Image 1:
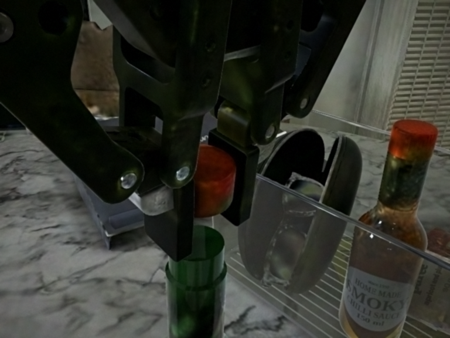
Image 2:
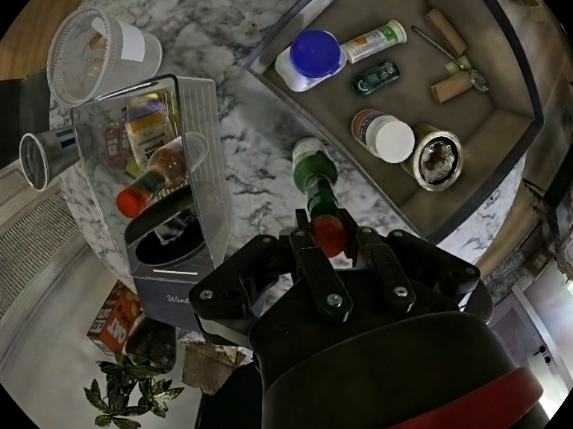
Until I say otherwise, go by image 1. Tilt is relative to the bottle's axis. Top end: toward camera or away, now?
toward
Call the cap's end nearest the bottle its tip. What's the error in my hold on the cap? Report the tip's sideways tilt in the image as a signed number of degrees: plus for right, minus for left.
-2°
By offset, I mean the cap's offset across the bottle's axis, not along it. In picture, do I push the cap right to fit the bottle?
No
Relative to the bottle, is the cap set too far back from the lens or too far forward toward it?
Too far back from the lens, 3.1 mm.
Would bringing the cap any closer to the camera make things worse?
No
